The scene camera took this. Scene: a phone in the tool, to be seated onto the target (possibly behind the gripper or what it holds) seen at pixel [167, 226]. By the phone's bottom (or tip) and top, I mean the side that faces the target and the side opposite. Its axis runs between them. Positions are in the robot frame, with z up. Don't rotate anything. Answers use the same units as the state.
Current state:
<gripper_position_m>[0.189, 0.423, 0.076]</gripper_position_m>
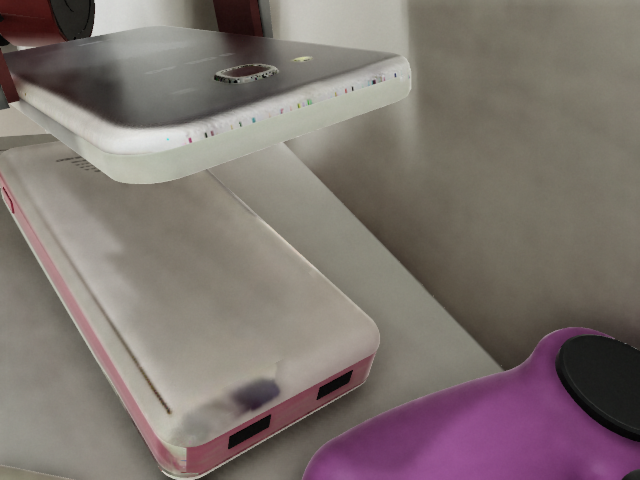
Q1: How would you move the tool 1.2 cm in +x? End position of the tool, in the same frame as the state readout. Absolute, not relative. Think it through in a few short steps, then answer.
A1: Now at [0.189, 0.423, 0.076]
Move by [0.012, 0.000, 0.000]
x: 0.189 + 0.012 = 0.201
y: 0.423 + 0.000 = 0.423
z: 0.076 + 0.000 = 0.076
Answer: [0.201, 0.423, 0.076]
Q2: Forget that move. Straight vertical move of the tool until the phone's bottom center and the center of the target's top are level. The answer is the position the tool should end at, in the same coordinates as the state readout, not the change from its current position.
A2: [0.189, 0.423, 0.027]
